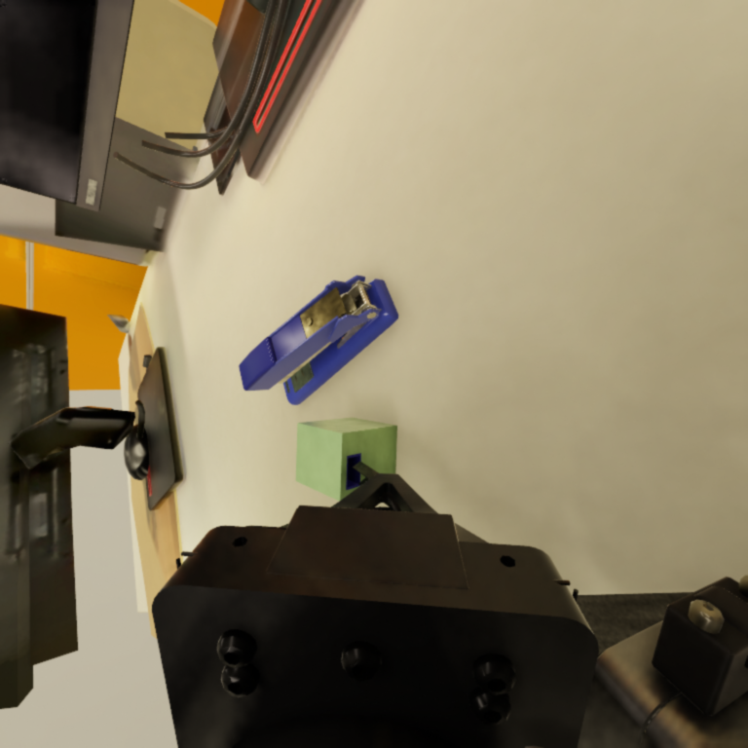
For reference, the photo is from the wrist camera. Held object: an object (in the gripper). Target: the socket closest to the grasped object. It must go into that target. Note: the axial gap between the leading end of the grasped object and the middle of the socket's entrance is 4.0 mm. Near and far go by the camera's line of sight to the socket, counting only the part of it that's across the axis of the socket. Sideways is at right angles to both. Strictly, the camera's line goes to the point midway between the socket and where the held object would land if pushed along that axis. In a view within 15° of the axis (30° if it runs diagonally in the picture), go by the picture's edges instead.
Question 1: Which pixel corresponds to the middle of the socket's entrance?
(353, 471)

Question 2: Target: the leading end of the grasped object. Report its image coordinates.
(359, 472)

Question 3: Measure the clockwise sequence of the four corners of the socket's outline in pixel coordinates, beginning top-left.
(348, 458), (360, 455), (359, 483), (347, 487)

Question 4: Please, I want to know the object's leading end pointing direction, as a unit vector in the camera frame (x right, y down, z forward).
[-0.64, -0.19, 0.75]

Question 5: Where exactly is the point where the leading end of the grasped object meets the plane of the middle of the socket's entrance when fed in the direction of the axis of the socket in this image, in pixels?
(354, 470)

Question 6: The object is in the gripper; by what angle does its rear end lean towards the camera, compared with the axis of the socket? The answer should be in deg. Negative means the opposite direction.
1

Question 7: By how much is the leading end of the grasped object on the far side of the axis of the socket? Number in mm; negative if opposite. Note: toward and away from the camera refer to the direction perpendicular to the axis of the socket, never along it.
0.3

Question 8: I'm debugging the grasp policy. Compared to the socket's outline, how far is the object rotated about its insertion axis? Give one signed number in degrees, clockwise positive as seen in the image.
-29°

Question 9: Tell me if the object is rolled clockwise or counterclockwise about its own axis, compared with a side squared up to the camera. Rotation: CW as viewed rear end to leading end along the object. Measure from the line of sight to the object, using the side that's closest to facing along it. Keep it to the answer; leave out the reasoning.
Clockwise

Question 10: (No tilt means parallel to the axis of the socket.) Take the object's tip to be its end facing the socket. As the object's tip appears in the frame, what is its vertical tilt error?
Tip tilted up

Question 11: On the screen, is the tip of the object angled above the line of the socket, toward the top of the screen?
Yes
